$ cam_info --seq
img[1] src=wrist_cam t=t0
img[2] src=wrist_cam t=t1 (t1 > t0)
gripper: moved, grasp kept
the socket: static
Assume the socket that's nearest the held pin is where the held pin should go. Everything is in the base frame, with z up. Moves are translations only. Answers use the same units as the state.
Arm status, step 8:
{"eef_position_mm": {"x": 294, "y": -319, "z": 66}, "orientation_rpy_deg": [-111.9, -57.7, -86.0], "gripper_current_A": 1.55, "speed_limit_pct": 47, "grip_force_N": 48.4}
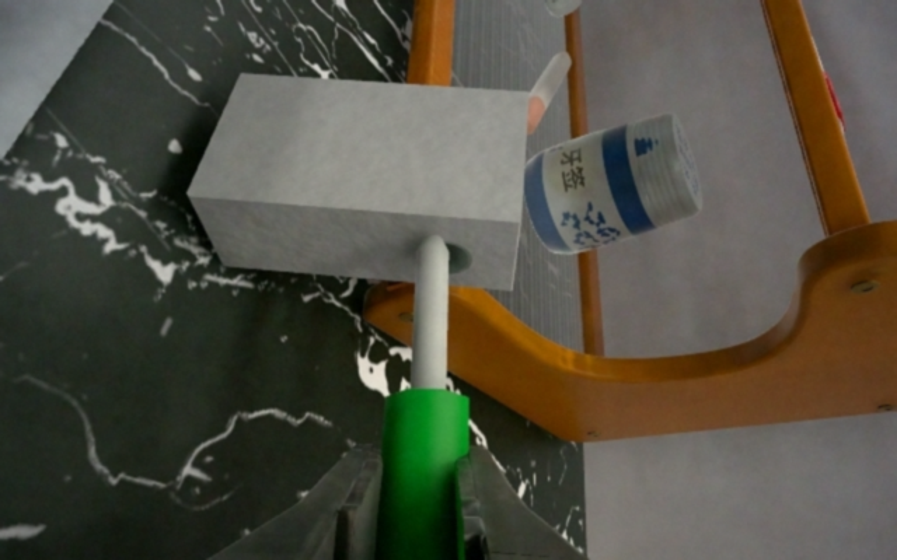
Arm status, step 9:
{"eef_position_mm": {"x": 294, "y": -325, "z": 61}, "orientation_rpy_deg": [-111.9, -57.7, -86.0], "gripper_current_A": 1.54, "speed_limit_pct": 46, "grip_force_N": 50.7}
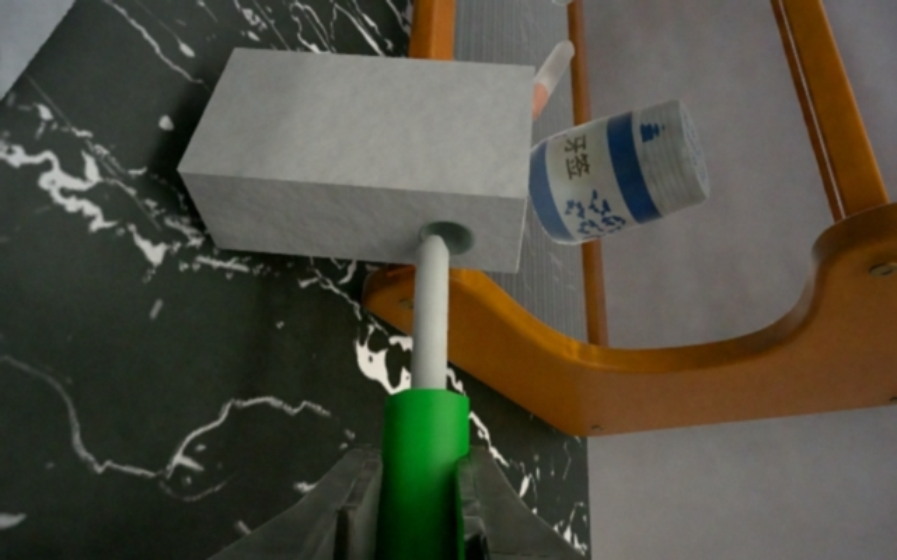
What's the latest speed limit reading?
46%

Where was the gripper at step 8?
{"x": 294, "y": -319, "z": 66}
